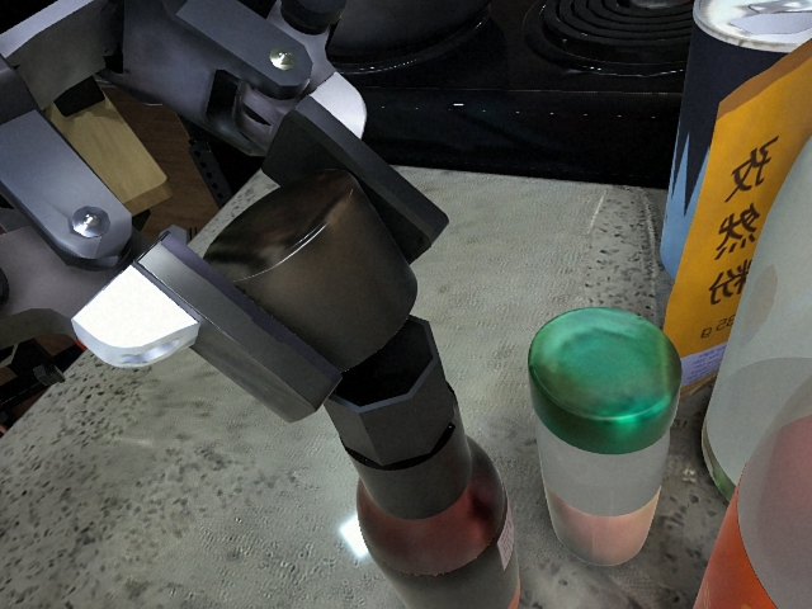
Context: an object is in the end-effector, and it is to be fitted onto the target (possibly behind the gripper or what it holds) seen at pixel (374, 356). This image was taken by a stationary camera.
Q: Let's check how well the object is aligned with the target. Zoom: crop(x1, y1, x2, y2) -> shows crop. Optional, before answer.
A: crop(170, 210, 470, 510)
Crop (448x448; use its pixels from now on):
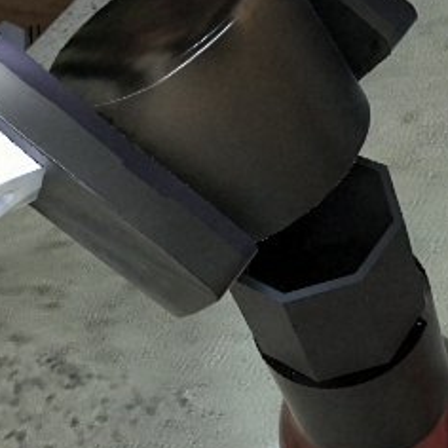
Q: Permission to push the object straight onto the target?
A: Not yet. Tilt the object's upper end 12° right and 13° closer to the camera, pivoting on its lower end. Shift the object 2.9 mm right and 2.4 mm closer to the camera. Then guide it straight on.
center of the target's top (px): (306, 218)
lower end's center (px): (261, 160)
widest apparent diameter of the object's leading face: 248 px
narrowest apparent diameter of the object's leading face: 127 px
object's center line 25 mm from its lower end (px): (155, 16)
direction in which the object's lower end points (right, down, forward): [0.46, 0.71, 0.53]
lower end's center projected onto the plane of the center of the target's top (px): (282, 214)
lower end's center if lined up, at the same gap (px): (285, 163)
